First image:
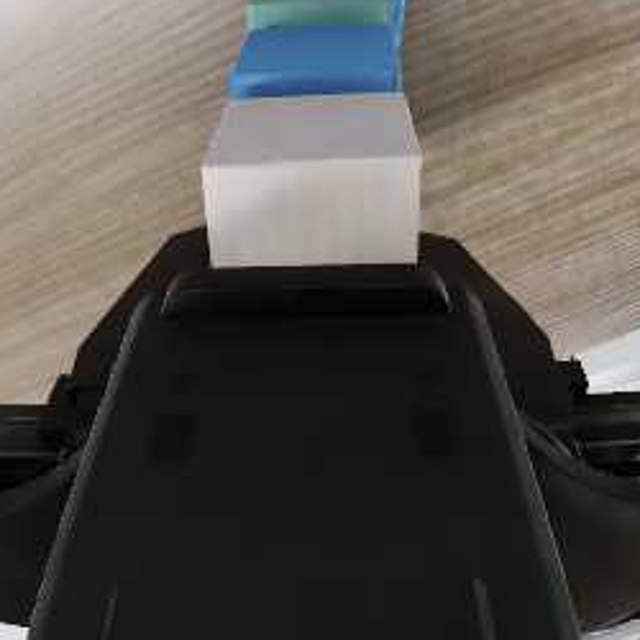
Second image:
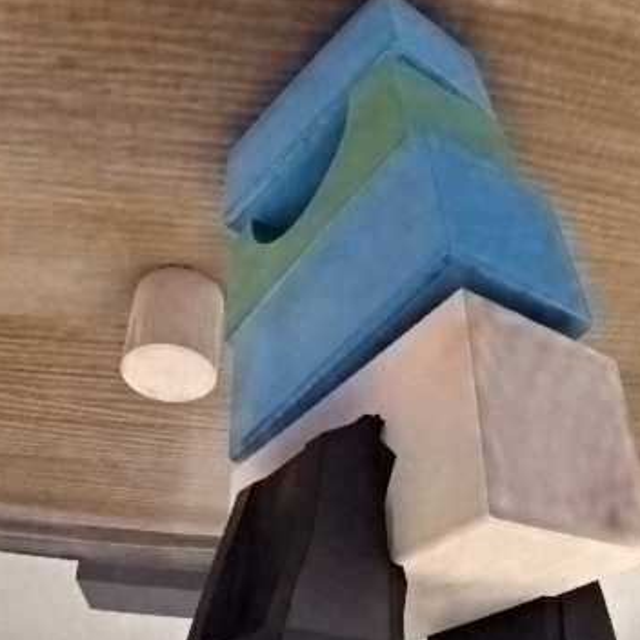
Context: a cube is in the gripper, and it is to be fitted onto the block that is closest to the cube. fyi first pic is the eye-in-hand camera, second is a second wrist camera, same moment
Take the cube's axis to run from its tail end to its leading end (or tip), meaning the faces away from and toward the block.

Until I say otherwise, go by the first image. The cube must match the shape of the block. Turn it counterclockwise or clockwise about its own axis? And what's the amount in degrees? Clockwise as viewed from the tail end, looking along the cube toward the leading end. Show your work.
Across its leading end, its midline runs from (240, 252) to (400, 249)
Matched to the block, that would run from (240, 252) to (400, 249)
So it's rolled about 0°
Final answer: 0°
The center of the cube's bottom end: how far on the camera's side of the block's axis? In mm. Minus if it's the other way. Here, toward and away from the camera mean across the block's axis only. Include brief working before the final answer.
The first image: leading end at (320, 250), block at (320, 228)
The second image: leading end at (405, 422), block at (394, 404)
Let g be the gap along the axis, d the offset away from the first image's camera, and s the offset to the right in the first image
s ≈ 0.1 mm
In the first image it looks 4.1 mm out along the axis: 0.51 g + 0.86 d = 4.1
In the second image it looks 2.9 mm out along the axis: 0.83 g - 0.41 d - 0.38 s = 2.9
Solving: g = 4.6 mm, d = 2.1 mm
Final answer: -2.1
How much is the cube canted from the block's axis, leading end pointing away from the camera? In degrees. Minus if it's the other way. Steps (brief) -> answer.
If it were straight, the cube would be seen about 32° from end-on
It's seen about 29° from end-on
Its tail end leans 32 - 29 = 3° closer to the camera, so its leading end points farther from the camera
Final answer: 3
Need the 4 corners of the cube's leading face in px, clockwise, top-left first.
(228, 95), (404, 92), (396, 378), (253, 380)
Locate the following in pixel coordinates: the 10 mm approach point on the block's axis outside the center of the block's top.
(319, 257)
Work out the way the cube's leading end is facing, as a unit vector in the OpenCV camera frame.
[-0.01, -0.53, 0.85]
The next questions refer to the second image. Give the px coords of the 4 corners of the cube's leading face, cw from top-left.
(231, 469), (464, 281), (616, 359), (368, 507)
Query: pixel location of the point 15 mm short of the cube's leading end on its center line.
(409, 512)
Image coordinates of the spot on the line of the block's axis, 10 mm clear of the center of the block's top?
(399, 459)
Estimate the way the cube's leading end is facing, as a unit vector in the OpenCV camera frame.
[-0.01, -0.78, 0.62]
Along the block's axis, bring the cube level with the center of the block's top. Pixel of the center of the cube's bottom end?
(402, 398)
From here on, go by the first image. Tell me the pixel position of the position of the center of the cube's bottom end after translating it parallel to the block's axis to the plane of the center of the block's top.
(320, 237)
